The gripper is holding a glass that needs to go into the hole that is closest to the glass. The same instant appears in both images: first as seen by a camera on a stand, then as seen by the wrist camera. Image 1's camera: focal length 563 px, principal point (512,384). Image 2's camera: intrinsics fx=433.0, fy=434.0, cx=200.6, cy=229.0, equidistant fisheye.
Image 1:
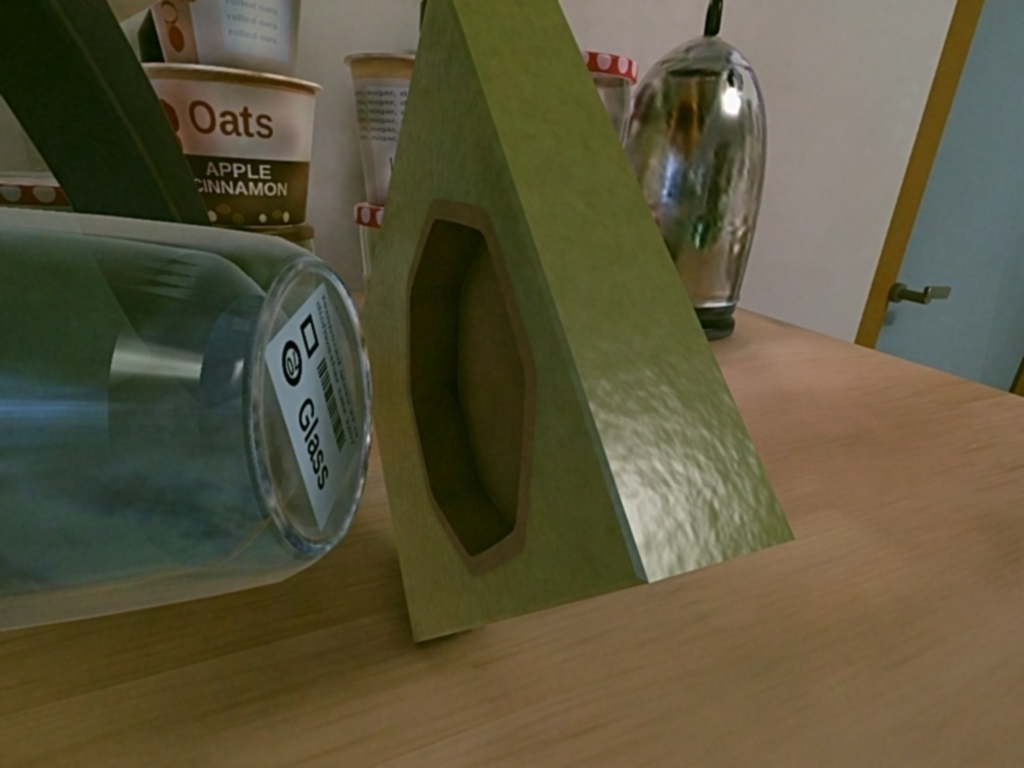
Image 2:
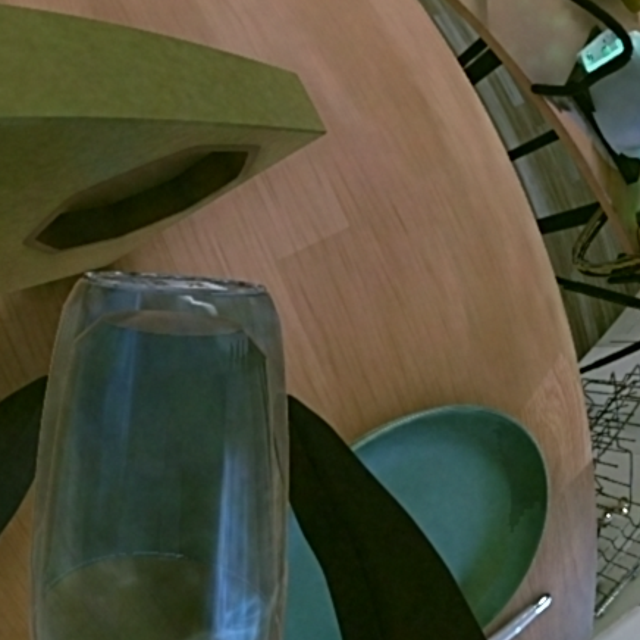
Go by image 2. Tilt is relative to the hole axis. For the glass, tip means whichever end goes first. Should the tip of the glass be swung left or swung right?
It should be swung left.
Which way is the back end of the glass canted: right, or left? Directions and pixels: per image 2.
It's canted left.
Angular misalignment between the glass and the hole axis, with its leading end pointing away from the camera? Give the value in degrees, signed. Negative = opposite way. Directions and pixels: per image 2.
-7
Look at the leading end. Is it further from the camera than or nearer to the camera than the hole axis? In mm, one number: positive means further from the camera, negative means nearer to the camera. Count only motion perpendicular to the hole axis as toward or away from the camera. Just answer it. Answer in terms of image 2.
1
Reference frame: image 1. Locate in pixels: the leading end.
(331,402)
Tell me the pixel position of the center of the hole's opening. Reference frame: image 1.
(452,387)
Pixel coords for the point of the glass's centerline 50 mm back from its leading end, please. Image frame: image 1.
(37,414)
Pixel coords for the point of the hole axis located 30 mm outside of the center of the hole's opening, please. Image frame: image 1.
(268,406)
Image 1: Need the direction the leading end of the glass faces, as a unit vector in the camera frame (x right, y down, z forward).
[1.00, -0.04, -0.05]
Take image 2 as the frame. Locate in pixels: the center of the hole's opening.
(145,204)
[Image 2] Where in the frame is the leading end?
(173,278)
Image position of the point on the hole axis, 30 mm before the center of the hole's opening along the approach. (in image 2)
(189,312)
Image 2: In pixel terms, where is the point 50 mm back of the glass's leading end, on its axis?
(164,457)
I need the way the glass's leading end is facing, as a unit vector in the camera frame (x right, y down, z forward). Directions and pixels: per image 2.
[0.07, -1.00, 0.05]
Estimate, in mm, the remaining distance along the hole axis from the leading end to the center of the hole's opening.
21 mm
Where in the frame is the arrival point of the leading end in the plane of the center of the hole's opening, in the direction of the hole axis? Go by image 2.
(144,205)
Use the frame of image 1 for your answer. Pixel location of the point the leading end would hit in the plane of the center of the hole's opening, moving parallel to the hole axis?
(451,389)
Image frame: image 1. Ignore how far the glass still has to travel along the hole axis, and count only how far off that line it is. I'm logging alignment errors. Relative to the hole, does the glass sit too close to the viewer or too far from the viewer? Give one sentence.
It sits too far from the viewer.
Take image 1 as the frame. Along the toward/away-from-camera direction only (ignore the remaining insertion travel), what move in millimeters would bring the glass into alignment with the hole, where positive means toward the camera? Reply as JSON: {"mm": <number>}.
{"mm": 1}
